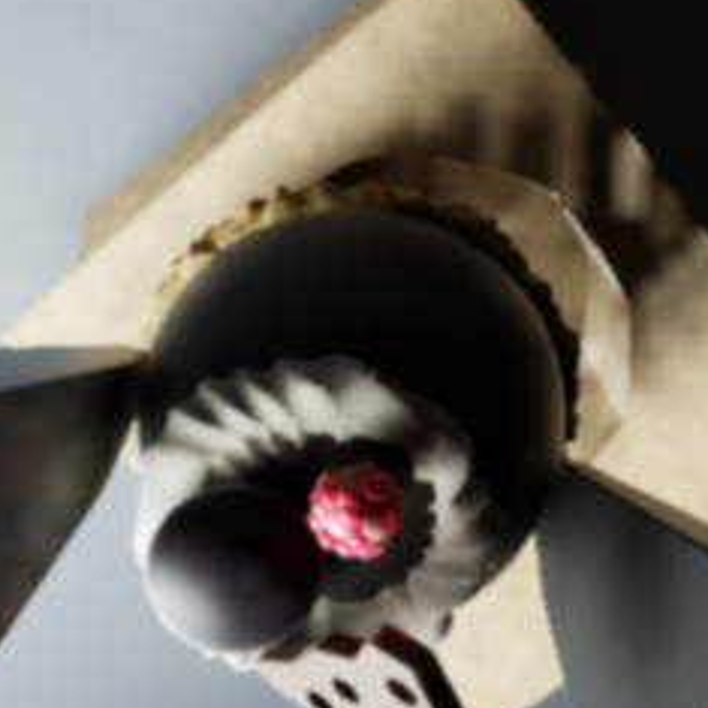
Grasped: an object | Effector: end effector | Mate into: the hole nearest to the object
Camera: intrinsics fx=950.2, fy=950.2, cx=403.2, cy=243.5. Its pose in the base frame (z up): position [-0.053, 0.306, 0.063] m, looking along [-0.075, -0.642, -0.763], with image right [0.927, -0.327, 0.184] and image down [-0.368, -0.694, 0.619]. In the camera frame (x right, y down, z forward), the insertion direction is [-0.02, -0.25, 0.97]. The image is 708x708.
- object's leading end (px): (357, 392)
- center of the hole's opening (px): (419, 369)
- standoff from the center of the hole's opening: 5.8 mm
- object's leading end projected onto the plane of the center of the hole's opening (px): (358, 376)
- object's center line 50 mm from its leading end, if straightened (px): (344, 601)

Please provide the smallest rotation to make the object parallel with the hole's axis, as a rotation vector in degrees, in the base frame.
[-2, 2, -1]

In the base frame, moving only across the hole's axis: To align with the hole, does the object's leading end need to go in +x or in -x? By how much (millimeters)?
+x, 9.1 mm

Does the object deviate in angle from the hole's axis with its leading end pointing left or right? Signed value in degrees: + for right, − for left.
1

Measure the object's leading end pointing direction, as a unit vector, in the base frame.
[0.03, -0.41, -0.91]

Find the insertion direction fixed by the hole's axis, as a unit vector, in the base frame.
[0.00, -0.44, -0.90]

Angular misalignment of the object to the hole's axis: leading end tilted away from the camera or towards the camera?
towards

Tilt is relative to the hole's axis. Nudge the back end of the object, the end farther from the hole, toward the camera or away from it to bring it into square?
Toward the camera

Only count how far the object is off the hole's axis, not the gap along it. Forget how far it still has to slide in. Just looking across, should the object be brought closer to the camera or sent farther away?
closer

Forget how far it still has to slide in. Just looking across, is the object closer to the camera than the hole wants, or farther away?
farther away
